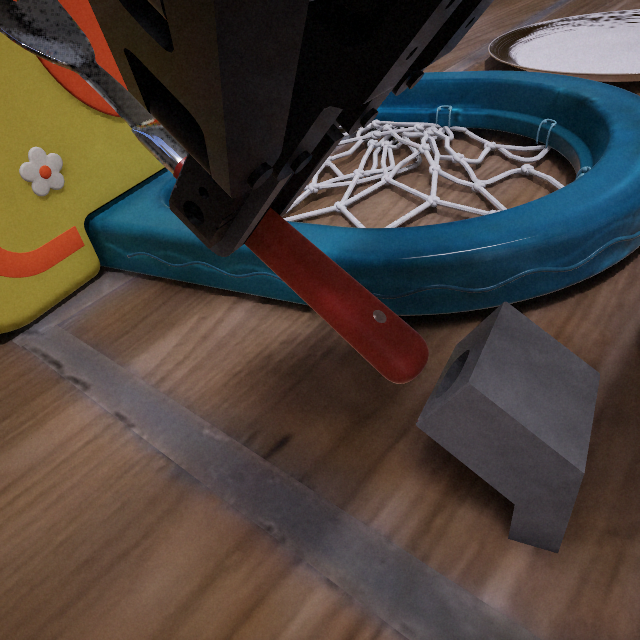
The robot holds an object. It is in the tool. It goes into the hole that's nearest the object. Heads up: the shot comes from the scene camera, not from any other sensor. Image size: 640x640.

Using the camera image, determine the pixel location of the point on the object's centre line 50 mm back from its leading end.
[286, 249]
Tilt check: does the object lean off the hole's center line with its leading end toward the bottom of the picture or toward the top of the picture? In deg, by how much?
down, 4°
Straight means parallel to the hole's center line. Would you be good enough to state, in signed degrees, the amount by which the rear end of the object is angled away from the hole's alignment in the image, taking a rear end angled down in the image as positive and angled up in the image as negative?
-4°
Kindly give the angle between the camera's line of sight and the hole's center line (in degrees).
78°
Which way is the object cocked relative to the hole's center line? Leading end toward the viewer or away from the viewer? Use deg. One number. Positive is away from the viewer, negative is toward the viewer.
2
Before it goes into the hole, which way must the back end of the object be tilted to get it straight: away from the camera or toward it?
The back end must be tilted 2° away from the camera.
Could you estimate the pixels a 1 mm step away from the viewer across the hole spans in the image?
0.8
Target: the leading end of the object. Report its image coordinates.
[420, 371]
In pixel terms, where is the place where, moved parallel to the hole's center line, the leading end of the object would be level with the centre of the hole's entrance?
[440, 387]
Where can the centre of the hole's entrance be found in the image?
[452, 373]
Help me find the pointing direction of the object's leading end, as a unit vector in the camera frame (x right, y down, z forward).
[0.74, 0.68, -0.02]
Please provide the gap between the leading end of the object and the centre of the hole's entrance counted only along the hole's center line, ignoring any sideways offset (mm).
7 mm
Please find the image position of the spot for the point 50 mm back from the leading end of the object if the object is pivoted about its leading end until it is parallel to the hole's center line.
[279, 260]
